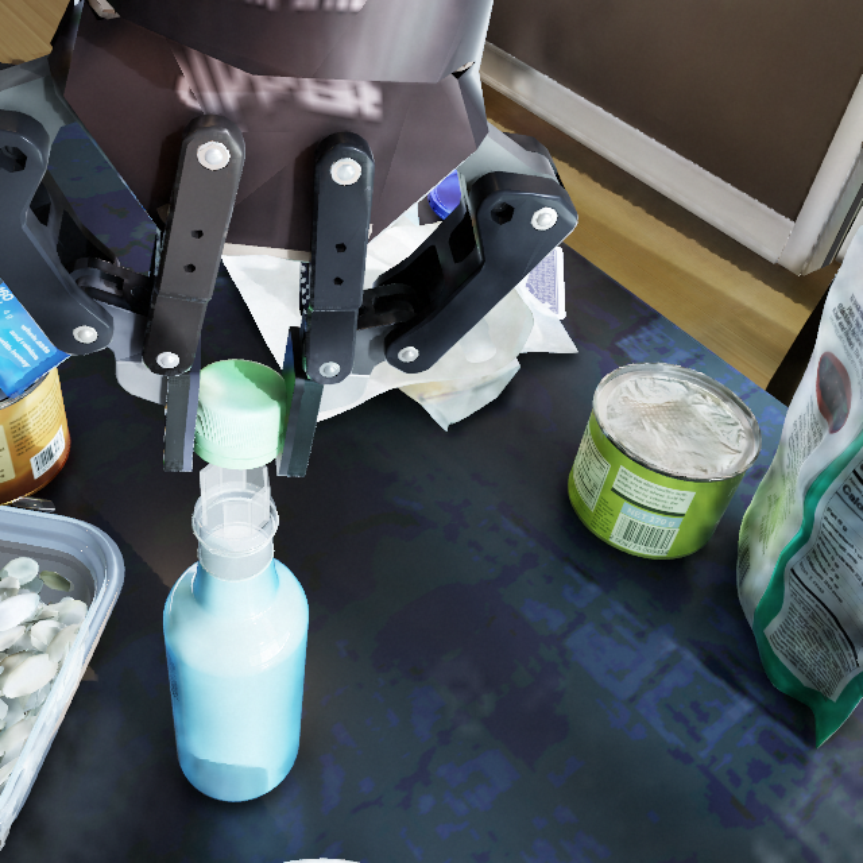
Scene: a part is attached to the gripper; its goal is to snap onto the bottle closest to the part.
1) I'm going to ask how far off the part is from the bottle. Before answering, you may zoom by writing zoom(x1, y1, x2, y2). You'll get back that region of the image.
zoom(140, 350, 380, 590)
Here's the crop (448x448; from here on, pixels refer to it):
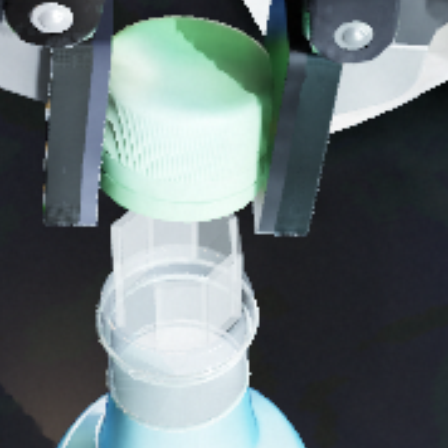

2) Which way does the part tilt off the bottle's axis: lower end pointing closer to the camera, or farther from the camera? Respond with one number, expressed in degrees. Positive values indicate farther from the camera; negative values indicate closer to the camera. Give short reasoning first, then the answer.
Lower end at [178, 166]
10 mm back along its center line: [184, 112]
If it were straight, that would be at [177, 116]
The difference has a component of 4.7 px farther from the camera
At about 4.81 px/mm, that's 4.7 / 4.81 = 1.0 mm
Its top leans asin(1.0 / 10) = 6° that way, so its lower end points closer to the camera
Final answer: -6

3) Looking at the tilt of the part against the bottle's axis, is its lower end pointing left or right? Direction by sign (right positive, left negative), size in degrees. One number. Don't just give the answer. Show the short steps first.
Lower end at [178, 166]
10 mm back along its center line: [184, 112]
If it were straight, that would be at [177, 116]
The difference has a component of 6.7 px right
At about 7.15 px/mm, that's 6.7 / 7.15 = 0.9 mm
Its top leans asin(0.9 / 10) = 5° that way, so its lower end points left
Final answer: -5

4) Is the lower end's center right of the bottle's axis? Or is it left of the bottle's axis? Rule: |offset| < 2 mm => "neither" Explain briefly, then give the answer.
Lower end at [178, 166], bottle at [176, 240]
Gap along the axis ≈ 18.1 mm
Pushed straight on, it lands at [179, 249]
Its miss has a component of 3.1 px right
Scale that way ≈ 6.63 px/mm
Offset = 3.1 / 6.63 = 0.5 mm
Final answer: neither

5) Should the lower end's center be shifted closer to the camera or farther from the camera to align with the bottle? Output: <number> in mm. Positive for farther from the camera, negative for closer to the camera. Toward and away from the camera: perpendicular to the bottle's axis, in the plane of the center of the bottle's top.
2.0

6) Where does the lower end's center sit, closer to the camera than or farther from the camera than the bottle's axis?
closer

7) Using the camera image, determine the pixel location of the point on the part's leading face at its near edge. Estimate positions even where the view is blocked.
[180, 222]

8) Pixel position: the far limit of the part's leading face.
[177, 114]

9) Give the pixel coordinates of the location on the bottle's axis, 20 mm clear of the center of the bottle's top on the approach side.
[175, 148]

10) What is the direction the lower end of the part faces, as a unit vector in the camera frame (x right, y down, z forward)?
[-0.21, 0.78, 0.60]

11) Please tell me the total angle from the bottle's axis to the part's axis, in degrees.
8°
